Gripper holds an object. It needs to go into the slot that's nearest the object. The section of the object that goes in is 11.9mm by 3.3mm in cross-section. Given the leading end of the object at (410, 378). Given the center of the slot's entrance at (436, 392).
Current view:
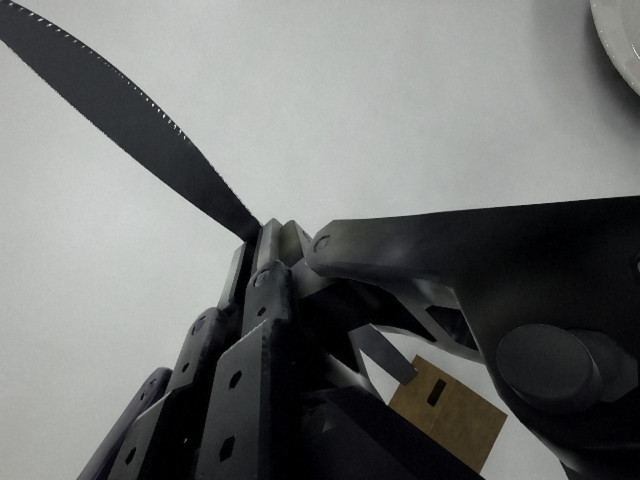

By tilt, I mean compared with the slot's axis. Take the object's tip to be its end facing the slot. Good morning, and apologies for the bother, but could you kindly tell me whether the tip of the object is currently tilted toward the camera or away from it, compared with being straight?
Toward
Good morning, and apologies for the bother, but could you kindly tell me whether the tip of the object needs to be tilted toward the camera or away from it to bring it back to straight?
Away
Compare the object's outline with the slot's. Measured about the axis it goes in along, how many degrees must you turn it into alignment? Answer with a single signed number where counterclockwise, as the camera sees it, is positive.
+14 degrees
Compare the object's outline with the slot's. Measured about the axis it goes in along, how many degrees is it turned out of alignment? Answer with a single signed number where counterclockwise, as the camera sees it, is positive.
-14 degrees
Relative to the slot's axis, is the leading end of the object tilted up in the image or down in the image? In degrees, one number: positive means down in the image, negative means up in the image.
7
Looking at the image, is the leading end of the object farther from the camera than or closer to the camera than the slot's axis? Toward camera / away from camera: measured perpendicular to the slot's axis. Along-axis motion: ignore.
Farther
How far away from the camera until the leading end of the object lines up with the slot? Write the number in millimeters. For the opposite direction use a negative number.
-8
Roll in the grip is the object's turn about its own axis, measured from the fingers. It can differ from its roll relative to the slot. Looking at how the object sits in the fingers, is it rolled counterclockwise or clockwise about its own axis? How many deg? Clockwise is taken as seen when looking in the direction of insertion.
12° counterclockwise
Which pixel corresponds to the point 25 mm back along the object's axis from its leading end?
(382, 352)
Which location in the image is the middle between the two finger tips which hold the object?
(273, 250)
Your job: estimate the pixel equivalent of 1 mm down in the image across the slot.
2.0
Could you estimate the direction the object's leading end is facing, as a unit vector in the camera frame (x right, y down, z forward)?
[0.66, 0.67, 0.35]
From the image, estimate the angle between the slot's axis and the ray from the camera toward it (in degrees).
34
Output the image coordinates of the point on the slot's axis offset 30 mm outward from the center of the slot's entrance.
(400, 370)
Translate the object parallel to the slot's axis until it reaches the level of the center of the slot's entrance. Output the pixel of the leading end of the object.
(424, 386)
